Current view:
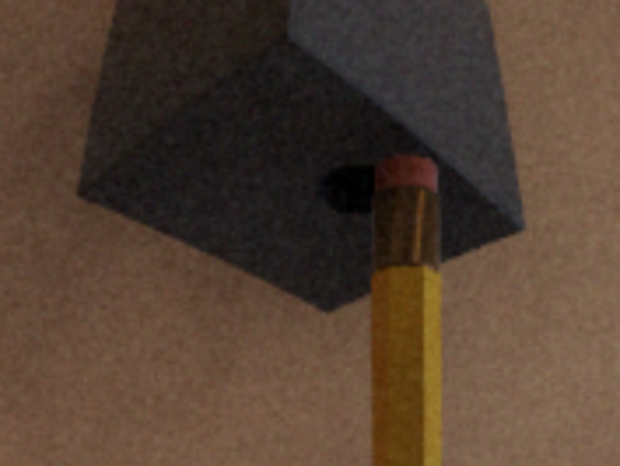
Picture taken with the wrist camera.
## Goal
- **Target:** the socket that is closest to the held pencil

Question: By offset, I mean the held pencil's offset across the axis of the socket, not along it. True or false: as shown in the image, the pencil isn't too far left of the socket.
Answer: True
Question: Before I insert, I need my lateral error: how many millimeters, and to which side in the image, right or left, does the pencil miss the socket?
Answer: 5.6 mm, right
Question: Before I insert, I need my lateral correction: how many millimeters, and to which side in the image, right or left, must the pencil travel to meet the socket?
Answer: 5.6 mm, left
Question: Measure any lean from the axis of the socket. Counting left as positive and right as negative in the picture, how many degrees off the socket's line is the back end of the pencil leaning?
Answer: 3°
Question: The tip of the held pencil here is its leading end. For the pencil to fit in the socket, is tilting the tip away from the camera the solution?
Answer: Yes
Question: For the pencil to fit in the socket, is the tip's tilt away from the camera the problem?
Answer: No
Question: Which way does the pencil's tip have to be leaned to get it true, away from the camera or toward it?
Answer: Away
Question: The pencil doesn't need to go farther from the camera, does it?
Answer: Yes, it does.
